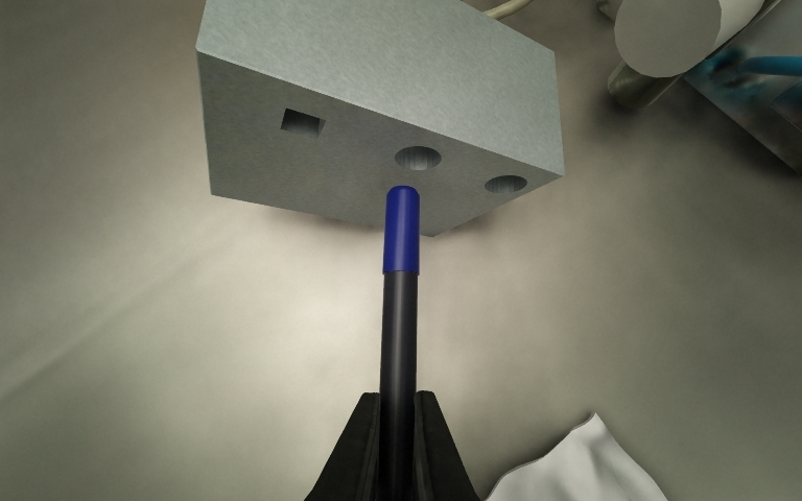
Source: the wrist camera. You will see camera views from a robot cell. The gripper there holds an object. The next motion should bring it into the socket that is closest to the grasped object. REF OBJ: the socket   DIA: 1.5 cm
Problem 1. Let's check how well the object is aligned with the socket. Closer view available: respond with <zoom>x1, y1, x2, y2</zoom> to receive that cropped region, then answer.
<zoom>280, 110, 510, 340</zoom>
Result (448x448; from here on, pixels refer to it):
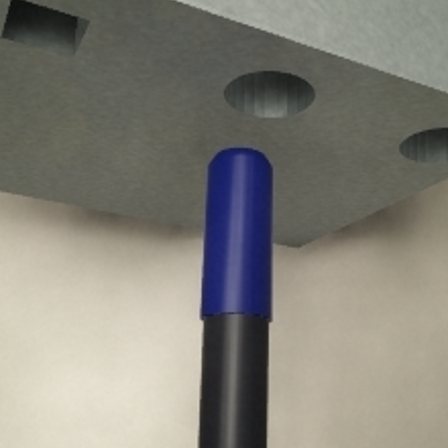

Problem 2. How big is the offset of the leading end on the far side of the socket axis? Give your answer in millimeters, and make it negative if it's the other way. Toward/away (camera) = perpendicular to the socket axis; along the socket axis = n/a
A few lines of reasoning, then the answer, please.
Leading end at (240, 158), socket at (269, 95)
Gap along the axis ≈ 9.2 mm
Pushed straight in, it lands at (242, 110)
Its miss has a component of 15.3 px further from the camera
Scale that way ≈ 2.93 px/mm
Offset = 15.3 / 2.93 = 5.2 mm
So: 5.2

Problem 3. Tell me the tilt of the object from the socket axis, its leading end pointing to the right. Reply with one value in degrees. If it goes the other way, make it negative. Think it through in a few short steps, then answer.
Leading end at (240, 158)
30 mm back along its center line: (235, 332)
If it were straight, that would be at (232, 332)
The difference has a component of 2.9 px to the right
At about 6.29 px/mm, that's 2.9 / 6.29 = 0.5 mm
Its back end leans asin(0.5 / 30) = 1° that way, so its leading end points to the left
So: -1

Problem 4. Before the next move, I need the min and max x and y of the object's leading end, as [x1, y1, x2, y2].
[209, 145, 271, 171]

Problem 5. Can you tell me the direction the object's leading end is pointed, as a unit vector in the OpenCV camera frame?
[0.03, -0.97, 0.26]

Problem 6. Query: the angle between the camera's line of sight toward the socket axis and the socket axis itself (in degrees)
60°
